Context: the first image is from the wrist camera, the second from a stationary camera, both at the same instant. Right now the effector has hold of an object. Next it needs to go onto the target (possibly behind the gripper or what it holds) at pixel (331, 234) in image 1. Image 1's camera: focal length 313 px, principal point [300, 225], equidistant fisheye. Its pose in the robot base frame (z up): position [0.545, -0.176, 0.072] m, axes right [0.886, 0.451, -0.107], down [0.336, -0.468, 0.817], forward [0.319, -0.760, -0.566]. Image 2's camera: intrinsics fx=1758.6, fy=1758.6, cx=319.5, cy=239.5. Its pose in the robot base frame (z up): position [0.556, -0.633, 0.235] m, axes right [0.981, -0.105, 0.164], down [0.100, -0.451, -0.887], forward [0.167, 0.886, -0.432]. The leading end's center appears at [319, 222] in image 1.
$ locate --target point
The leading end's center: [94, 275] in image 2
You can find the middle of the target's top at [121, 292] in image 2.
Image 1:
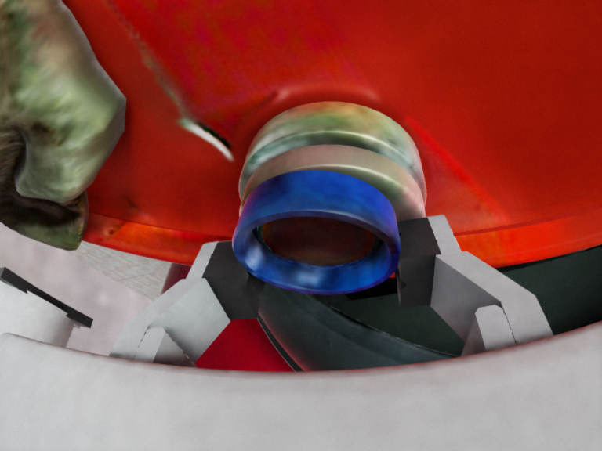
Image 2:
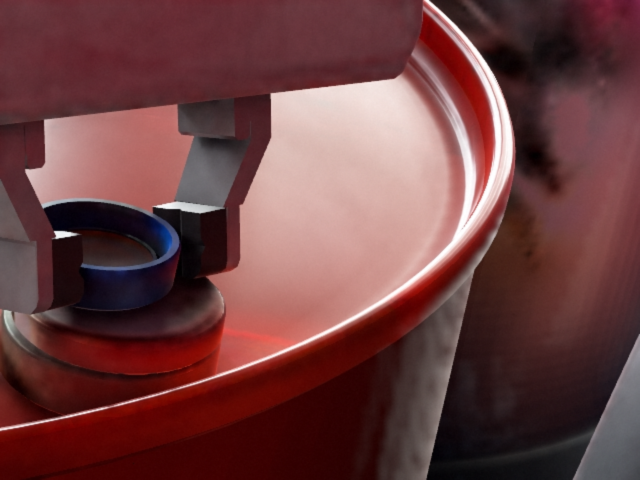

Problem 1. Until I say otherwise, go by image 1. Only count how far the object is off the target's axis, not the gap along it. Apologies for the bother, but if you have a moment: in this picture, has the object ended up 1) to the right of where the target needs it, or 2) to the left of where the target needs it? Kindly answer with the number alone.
2
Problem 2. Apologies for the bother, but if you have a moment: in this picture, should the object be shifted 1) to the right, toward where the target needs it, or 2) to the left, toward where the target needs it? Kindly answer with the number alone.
1
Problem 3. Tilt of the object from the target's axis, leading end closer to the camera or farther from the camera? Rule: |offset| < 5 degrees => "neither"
neither
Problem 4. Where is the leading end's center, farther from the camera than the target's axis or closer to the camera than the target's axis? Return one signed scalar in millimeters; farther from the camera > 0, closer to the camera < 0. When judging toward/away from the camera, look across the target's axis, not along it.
-8
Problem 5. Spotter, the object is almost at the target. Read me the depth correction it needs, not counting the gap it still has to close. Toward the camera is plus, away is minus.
-8 mm
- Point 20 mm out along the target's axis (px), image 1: [327, 300]
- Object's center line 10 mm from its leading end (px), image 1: [316, 255]
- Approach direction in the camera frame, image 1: [0.11, -0.82, 0.57]
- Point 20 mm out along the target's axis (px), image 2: [130, 222]
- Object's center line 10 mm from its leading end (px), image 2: [99, 240]
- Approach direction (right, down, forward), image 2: [-0.16, 0.89, 0.43]
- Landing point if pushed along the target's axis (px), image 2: [94, 280]
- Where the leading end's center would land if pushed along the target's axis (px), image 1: [319, 217]
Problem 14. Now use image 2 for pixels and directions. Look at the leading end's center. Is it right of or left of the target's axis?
Left
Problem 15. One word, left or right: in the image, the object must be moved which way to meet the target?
right
